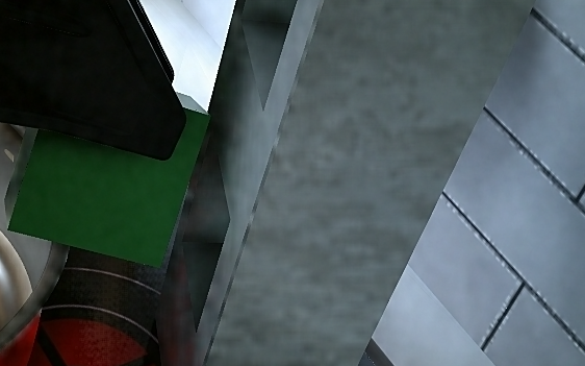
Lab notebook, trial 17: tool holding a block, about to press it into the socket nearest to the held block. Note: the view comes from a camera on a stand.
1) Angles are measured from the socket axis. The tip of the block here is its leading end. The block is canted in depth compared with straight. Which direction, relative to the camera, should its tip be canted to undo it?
Toward the camera
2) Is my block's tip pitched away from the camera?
Yes.
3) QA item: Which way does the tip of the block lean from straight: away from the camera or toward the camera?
The tip leans 2.7° away from the camera.
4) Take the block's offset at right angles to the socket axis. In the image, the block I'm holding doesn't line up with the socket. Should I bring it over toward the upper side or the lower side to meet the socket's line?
lower
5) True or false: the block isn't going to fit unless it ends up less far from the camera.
False
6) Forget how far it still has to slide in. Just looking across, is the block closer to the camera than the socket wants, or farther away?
closer
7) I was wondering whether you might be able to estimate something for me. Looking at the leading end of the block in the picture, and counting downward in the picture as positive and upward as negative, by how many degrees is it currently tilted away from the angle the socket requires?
+13.0°
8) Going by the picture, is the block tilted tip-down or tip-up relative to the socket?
tip-down
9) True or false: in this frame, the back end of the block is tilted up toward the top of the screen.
True
